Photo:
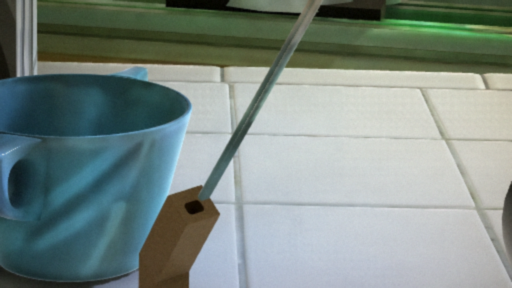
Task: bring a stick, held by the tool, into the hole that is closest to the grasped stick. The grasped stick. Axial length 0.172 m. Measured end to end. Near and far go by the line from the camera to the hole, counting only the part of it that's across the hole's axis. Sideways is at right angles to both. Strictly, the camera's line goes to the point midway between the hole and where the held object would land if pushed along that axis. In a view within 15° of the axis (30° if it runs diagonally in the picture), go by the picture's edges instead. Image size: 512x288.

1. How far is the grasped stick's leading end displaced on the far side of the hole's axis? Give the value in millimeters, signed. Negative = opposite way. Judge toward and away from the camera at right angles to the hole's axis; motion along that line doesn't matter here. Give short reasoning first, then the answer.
Leading end at (203,196), hole at (194,207)
Gap along the axis ≈ 9.4 mm
Pushed straight in, it lands at (195,211)
Its miss has a component of 3.2 px to the near side
Scale that way ≈ 2.19 px/mm
Offset = 3.2 / 2.19 = 1.5 mm
=> -1.5
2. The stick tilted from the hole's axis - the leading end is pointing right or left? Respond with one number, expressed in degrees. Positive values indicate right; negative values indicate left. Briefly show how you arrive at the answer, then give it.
Leading end at (203,196)
50 mm back along its center line: (252,111)
If it were straight, that would be at (249,109)
The difference has a component of 3.2 px right
At about 3.06 px/mm, that's 3.2 / 3.06 = 1.0 mm
Its rear end leans asin(1.0 / 50) = 1° that way, so its leading end points left
=> -1
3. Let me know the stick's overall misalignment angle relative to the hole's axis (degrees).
1 deg
